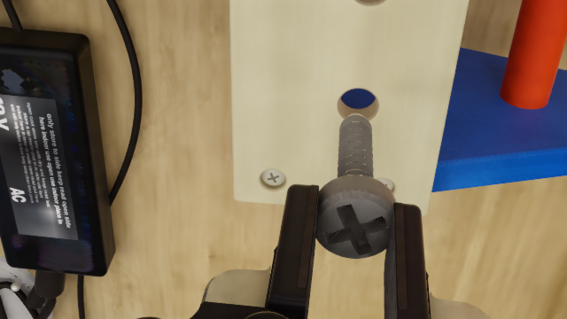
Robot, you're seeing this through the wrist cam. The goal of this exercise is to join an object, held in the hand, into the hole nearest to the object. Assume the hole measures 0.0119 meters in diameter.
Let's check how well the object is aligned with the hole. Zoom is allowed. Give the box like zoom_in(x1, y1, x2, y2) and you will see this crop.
zoom_in(270, 0, 470, 200)
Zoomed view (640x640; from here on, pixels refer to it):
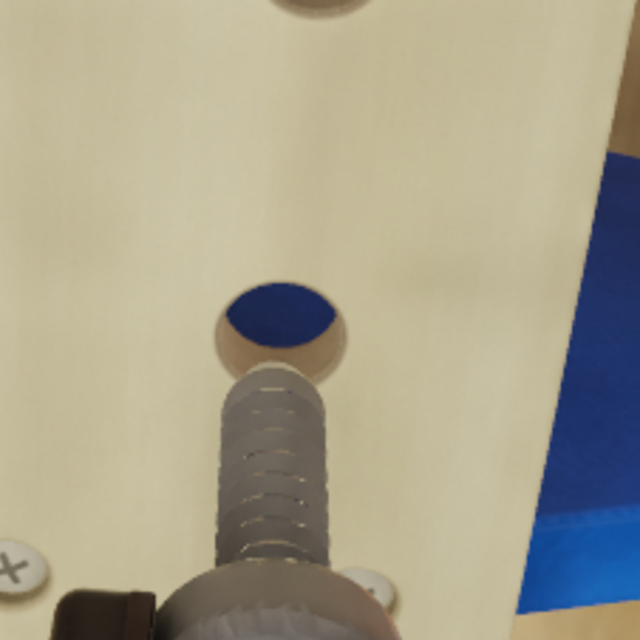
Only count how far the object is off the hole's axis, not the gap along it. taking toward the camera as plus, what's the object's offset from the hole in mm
+7.2 mm
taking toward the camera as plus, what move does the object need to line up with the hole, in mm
-7.2 mm
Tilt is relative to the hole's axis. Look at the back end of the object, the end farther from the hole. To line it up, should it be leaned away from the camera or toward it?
Away
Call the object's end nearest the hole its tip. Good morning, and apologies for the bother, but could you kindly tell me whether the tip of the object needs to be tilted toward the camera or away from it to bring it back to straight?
Toward
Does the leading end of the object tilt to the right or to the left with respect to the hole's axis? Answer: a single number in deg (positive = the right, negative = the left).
0
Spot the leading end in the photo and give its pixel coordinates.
(273, 388)
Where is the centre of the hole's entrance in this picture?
(280, 339)
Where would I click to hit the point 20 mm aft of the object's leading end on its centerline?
(272, 508)
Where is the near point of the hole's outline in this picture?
(281, 285)
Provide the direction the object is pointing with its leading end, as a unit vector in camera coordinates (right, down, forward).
[0.09, -0.54, 0.84]
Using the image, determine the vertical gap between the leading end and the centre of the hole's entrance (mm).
20.6 mm
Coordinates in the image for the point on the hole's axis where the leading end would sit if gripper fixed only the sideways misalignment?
(279, 454)
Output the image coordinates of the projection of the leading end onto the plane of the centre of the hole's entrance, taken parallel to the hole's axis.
(275, 276)
